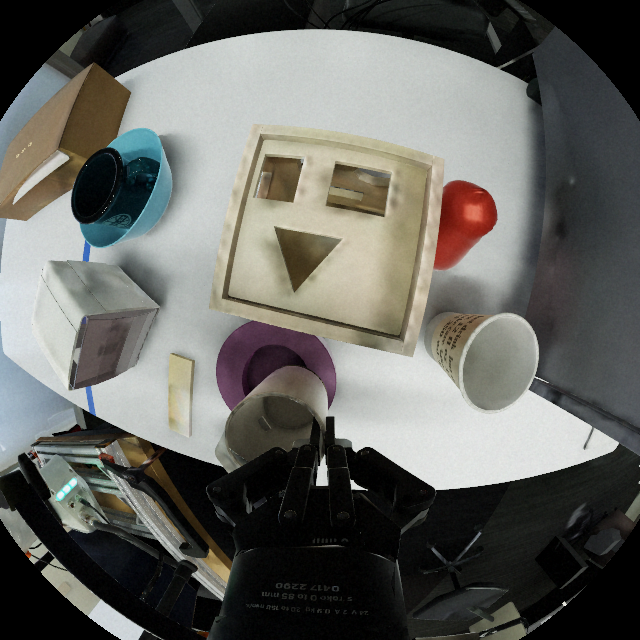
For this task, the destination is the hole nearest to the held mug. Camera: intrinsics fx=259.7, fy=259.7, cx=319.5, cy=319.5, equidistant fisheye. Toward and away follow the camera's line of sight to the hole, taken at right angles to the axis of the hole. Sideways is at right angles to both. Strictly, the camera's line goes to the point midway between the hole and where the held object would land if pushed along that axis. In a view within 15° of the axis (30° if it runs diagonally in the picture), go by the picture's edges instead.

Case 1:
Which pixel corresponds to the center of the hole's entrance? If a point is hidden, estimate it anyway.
[272, 381]

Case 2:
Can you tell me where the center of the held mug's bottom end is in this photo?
[292, 399]

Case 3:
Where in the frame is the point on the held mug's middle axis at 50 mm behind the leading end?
[283, 415]

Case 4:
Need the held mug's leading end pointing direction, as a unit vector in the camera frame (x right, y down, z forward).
[0.06, -0.01, 1.00]

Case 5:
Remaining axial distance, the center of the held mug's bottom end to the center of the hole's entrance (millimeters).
Can't tell exactly at this size: roughly 0 to 31 mm. A closer look would help.

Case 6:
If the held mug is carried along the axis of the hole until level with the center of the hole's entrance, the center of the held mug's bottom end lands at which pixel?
[292, 397]

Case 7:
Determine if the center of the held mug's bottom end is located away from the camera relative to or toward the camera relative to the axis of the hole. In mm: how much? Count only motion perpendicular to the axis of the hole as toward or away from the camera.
away, 7 mm

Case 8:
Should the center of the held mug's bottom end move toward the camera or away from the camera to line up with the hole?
toward

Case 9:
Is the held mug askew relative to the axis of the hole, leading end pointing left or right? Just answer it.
right

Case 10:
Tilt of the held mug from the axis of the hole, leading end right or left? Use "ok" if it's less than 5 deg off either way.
ok

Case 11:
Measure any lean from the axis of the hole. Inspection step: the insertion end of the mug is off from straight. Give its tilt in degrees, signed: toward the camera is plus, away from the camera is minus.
-5°

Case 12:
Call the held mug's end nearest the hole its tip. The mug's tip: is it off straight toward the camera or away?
Away, by 5°.

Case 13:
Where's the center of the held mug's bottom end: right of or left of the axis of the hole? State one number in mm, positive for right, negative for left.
29

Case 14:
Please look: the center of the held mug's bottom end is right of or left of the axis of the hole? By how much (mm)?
right, 29 mm
